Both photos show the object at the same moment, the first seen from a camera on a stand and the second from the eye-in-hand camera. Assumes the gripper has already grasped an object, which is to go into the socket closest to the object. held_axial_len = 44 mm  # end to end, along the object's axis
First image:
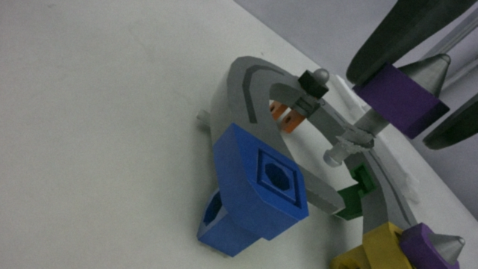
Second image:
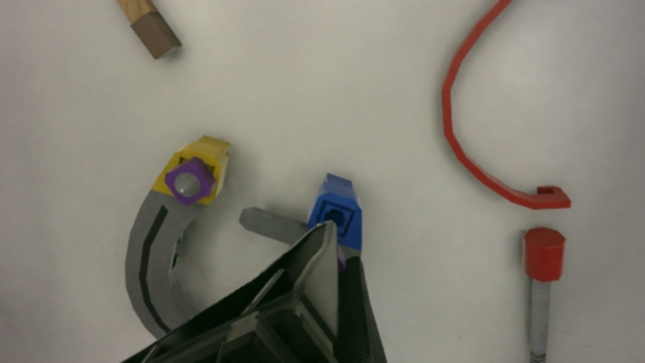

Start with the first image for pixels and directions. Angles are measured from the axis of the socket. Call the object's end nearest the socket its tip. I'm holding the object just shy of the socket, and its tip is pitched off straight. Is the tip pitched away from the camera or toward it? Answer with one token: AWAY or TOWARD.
TOWARD
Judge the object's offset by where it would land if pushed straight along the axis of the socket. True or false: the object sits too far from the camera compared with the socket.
True
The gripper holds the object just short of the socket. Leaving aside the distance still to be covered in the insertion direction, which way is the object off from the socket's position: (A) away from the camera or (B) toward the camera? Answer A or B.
A
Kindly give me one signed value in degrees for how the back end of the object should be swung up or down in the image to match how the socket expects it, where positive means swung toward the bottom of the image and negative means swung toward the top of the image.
+4°
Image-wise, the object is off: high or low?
Low
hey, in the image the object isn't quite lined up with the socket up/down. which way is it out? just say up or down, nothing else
down
